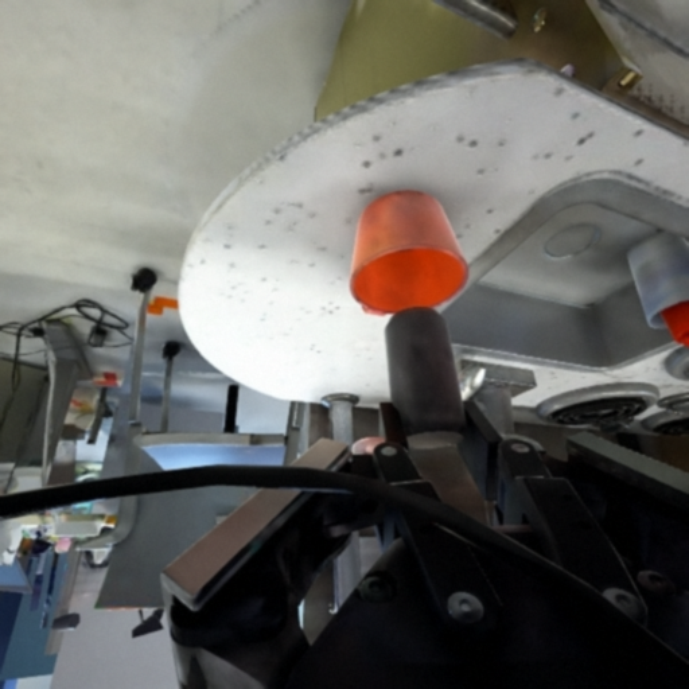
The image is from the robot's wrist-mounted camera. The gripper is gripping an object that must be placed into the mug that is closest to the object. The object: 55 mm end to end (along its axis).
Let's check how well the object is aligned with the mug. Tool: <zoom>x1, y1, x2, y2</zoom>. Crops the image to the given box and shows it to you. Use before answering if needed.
<zoom>230, 170, 590, 530</zoom>
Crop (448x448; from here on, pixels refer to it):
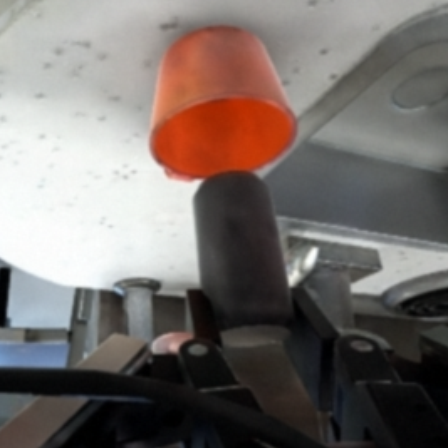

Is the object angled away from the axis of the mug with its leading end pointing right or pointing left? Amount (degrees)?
left, 1 deg

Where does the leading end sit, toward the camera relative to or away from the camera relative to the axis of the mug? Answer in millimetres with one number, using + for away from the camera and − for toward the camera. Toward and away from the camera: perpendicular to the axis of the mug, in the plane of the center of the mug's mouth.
-3.4

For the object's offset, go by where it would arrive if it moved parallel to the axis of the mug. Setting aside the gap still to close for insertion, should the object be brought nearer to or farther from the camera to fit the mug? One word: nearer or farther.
farther

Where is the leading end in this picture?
(229, 189)

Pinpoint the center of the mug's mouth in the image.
(222, 143)

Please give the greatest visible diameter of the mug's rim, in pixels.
138 px

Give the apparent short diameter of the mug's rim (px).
77 px

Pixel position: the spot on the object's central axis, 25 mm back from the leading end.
(238, 250)

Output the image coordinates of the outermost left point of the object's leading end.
(195, 193)

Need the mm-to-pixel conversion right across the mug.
2.6

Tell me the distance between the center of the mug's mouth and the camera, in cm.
19.9 cm

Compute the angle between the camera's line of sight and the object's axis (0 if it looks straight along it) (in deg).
58 deg

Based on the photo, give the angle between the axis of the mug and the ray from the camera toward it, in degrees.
56 deg

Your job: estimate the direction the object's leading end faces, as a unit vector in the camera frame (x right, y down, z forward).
[-0.03, -0.87, 0.50]

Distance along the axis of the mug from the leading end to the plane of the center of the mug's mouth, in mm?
22.7 mm

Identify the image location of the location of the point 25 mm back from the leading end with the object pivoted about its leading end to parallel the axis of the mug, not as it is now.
(237, 252)

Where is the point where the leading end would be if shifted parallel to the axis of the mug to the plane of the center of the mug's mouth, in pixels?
(223, 137)

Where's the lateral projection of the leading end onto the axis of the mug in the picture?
(228, 193)

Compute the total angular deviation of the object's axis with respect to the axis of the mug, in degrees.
3 deg
